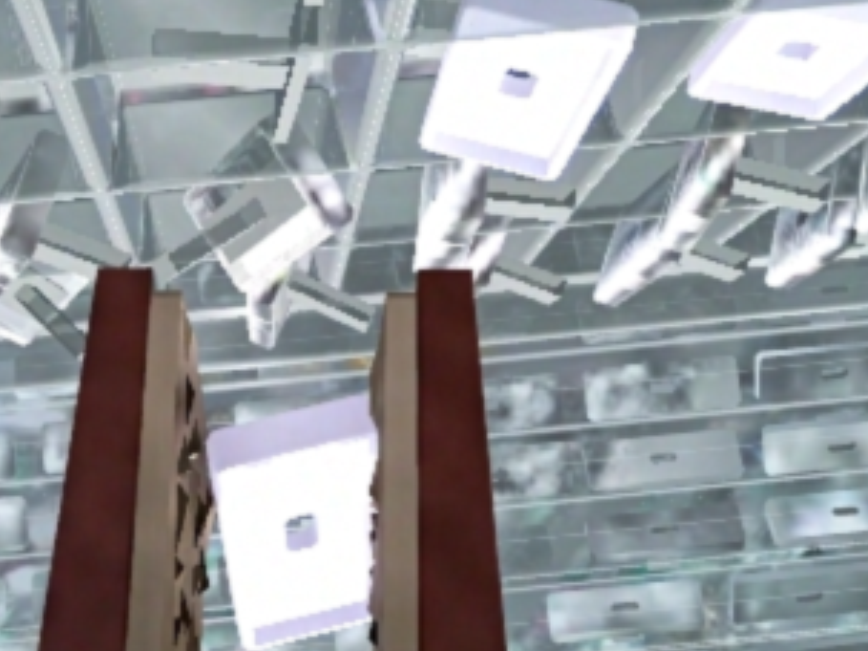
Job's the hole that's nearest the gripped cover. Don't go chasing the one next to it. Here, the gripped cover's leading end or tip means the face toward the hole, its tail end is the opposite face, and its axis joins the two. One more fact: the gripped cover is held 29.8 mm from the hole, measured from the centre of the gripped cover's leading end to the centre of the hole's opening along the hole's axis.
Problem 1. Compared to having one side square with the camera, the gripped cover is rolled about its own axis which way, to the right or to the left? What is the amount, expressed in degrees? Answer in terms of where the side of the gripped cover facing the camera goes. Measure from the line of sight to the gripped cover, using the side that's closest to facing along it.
right, 4.1°

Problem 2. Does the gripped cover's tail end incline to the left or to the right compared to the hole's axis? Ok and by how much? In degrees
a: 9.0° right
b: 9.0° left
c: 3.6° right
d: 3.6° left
a

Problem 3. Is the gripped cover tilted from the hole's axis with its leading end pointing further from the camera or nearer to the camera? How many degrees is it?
further, 22.1°

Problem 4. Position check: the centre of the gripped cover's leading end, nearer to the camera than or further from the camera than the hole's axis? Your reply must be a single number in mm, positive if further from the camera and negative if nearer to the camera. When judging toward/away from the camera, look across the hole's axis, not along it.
2

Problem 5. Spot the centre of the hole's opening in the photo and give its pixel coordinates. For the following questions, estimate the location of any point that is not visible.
[229, 129]

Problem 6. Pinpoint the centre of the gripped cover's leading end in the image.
[296, 514]

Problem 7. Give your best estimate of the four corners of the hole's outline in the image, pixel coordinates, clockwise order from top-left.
[67, 80], [380, 50], [355, 167], [110, 190]

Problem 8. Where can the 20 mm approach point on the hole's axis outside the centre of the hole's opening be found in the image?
[254, 387]

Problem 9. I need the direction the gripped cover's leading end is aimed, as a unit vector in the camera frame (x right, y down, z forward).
[-0.25, -0.85, 0.47]

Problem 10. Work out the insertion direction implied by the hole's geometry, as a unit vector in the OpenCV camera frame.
[-0.10, -0.99, 0.11]

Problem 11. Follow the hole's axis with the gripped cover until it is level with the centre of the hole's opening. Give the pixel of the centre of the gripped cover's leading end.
[258, 132]

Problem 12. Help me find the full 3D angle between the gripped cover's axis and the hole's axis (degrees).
23.8°
